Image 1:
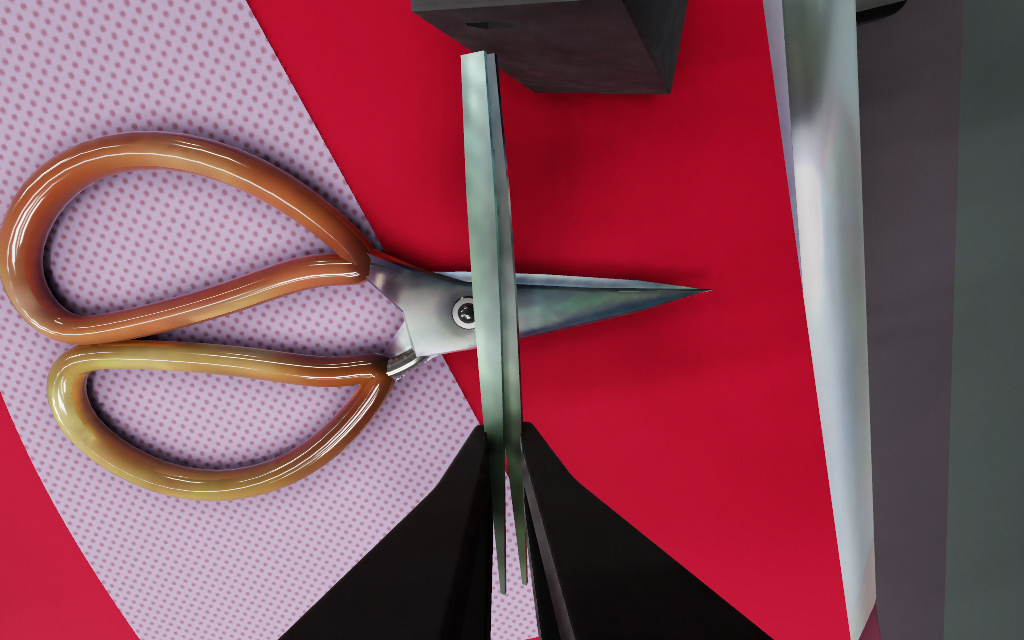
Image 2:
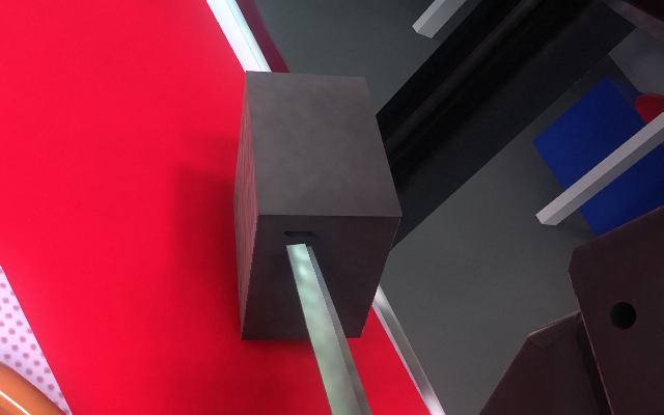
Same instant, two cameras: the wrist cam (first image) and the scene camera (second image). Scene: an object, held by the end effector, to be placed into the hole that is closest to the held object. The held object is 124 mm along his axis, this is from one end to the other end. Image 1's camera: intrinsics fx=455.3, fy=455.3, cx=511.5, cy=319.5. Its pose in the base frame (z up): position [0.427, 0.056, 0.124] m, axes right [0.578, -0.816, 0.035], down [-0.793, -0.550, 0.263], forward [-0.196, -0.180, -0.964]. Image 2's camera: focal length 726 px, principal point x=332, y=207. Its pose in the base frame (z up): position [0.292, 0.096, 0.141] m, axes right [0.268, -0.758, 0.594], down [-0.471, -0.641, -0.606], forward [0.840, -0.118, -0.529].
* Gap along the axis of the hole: 5.0 mm

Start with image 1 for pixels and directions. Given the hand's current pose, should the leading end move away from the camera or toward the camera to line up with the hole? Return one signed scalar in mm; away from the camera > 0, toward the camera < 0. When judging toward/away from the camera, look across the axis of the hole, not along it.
0.2
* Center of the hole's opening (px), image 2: x=302, y=235
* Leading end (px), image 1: x=478, y=53
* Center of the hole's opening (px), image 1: x=492, y=25
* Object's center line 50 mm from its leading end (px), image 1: x=495, y=310
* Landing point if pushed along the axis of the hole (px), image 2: x=296, y=232
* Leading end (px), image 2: x=298, y=246

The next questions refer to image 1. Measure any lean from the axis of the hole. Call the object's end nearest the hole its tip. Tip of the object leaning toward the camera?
No

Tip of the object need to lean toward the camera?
Yes

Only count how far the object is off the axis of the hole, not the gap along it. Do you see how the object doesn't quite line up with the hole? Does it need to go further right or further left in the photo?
It needs to go further right.

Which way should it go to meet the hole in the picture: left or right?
Right

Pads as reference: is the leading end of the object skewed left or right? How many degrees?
0 degrees
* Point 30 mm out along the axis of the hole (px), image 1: x=478, y=191
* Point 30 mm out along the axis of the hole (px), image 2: x=315, y=327
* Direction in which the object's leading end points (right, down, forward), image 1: [-0.06, -0.97, -0.24]

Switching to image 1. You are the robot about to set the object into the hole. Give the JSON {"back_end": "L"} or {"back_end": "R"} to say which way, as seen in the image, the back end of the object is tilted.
{"back_end": "R"}
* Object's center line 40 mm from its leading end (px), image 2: x=341, y=381
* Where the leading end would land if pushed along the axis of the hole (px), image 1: x=480, y=23

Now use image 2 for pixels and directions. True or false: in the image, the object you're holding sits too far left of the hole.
True

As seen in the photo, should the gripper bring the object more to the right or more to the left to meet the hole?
It should bring it more to the right.
